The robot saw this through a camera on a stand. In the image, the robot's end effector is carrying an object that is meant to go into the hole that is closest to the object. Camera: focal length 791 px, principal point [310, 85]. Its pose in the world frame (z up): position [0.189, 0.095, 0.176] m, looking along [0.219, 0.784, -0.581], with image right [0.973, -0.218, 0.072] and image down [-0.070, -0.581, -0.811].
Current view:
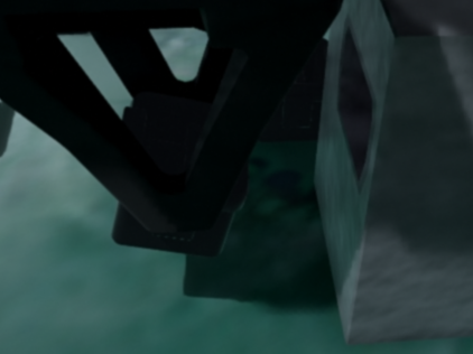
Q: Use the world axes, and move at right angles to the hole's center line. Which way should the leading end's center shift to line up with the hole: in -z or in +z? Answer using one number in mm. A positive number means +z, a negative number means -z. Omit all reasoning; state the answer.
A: 21

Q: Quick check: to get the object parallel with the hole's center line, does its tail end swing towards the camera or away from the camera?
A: Away

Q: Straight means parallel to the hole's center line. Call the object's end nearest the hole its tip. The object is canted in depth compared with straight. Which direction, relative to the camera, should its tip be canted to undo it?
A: Toward the camera

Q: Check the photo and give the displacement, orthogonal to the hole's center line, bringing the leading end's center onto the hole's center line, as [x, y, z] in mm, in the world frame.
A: [0.3, 3.5, 21.0]

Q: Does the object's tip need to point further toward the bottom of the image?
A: No

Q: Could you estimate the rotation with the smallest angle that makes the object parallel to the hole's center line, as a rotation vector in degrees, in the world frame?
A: [-1, -12, 3]

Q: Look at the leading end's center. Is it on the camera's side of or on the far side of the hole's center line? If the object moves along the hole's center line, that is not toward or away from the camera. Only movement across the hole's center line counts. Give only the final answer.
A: Far side

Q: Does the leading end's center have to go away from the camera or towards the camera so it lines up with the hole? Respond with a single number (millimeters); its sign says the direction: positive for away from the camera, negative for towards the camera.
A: -11

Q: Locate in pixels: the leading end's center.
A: [239, 183]

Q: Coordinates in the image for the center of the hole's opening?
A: [353, 103]

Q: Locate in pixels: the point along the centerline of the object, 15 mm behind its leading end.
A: [177, 173]

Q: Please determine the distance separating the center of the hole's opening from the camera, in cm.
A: 18.5 cm

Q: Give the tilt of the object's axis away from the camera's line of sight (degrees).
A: 81°

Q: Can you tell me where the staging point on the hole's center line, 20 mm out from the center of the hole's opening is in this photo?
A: [268, 105]

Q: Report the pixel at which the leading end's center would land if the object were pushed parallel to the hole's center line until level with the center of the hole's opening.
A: [347, 179]

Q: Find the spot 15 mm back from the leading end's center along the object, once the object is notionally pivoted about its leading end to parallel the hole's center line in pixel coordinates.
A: [176, 186]
